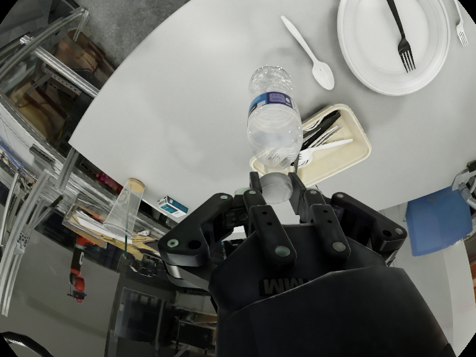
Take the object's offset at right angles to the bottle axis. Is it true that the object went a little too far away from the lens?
No
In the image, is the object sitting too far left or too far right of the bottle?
Left
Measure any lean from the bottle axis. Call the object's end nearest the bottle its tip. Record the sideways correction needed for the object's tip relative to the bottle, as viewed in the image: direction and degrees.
Right, 6°
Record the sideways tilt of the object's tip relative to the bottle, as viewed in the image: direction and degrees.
Left, 6°
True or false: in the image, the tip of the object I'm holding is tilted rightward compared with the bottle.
False
